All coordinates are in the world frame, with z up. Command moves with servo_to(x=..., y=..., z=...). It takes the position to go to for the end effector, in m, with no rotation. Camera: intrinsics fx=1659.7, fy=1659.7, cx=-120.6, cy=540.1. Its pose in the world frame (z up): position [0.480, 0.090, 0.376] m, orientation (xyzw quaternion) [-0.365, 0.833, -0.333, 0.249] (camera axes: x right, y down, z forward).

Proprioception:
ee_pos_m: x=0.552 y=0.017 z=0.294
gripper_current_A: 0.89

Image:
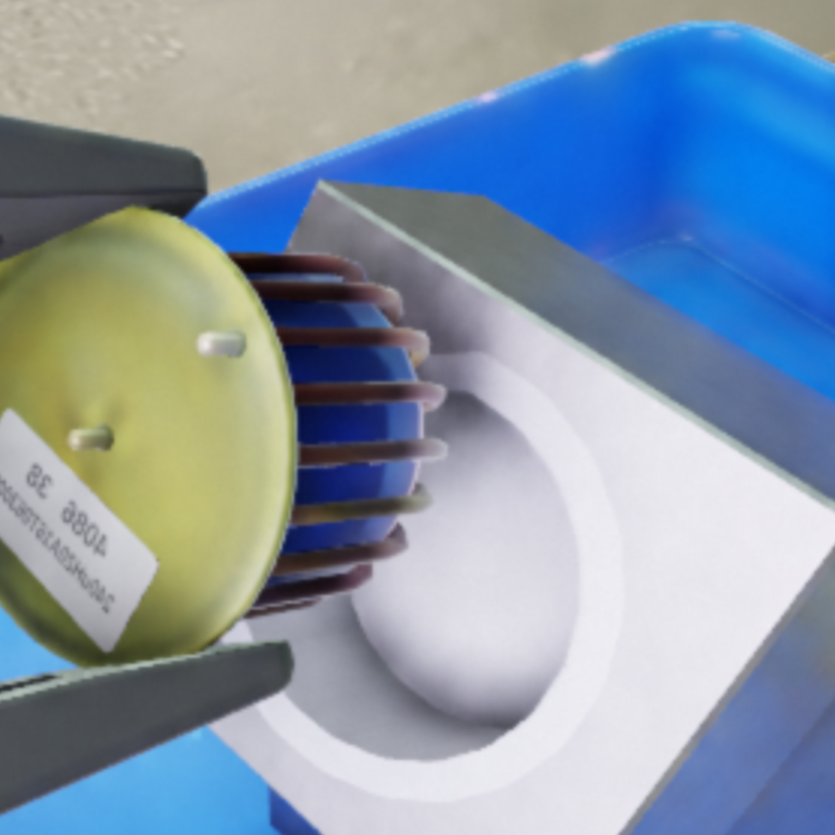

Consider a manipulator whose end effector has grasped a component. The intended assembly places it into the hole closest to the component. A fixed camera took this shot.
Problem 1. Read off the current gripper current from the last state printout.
0.89 A
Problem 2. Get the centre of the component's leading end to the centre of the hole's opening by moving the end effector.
servo_to(x=0.544, y=0.015, z=0.281)
